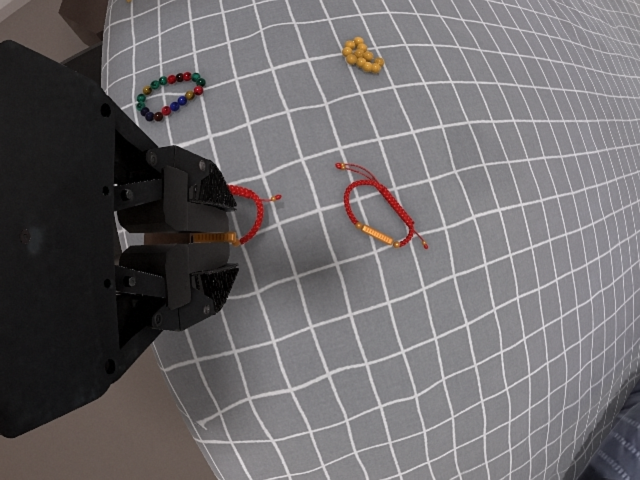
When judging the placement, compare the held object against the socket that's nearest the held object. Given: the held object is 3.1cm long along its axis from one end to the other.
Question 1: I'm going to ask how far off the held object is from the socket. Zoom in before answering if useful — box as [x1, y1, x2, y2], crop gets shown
[160, 210, 260, 310]
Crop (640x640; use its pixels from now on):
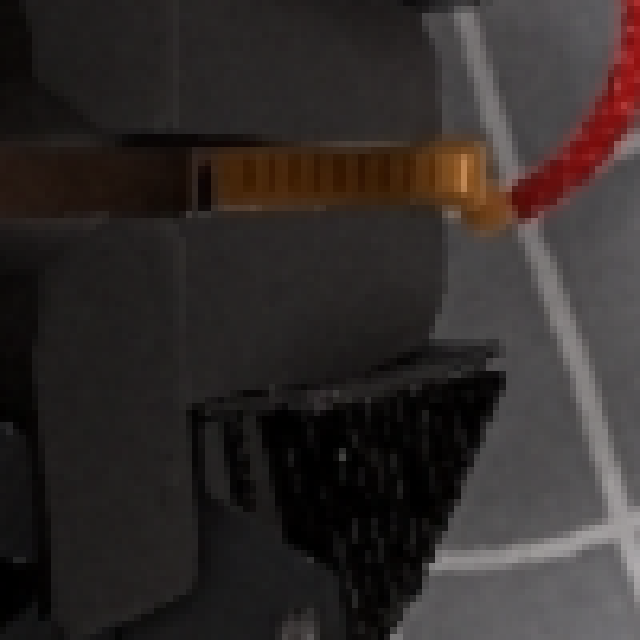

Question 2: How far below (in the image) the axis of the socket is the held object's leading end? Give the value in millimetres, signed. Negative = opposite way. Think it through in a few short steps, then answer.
Leading end at (219, 175), socket at (205, 200)
Gap along the axis ≈ 1.5 mm
Pushed straight in, it lands at (205, 175)
Its miss has a component of 25.3 px up in the image
Scale that way ≈ 9.48 px/mm
Offset = 25.3 / 9.48 = 2.7 mm
=> -2.7

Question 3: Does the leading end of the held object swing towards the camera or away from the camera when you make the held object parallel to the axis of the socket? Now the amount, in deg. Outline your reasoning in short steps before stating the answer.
If it were straight, the held object would be seen about 74° from end-on
It's seen about 63° from end-on
Its back end leans 74 - 63 = 11° towards the camera, so its leading end points away from the camera
=> Towards, 11°

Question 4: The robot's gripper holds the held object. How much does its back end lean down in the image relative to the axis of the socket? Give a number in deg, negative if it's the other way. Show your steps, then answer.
Leading end at (219, 175)
30 mm back along its center line: (480, 174)
If it were straight, that would be at (494, 174)
The difference has a component of 0.2 px up in the image
At about 9.76 px/mm, that's 0.2 / 9.76 = 0.0 mm
Its back end leans asin(0.0 / 30) = 0° that way
=> 0

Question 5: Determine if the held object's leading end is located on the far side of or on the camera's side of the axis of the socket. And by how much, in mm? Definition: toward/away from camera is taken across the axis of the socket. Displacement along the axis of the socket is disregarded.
Can't tell exactly from this view: somewhere between 8.0 mm to the camera's side and 2.0 mm to the far side. I'd look again from closer, or from another side.
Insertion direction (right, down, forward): [-0.99, 0.00, -0.12]
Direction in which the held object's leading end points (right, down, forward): [-1.00, 0.00, 0.07]
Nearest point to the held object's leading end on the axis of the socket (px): (219, 200)
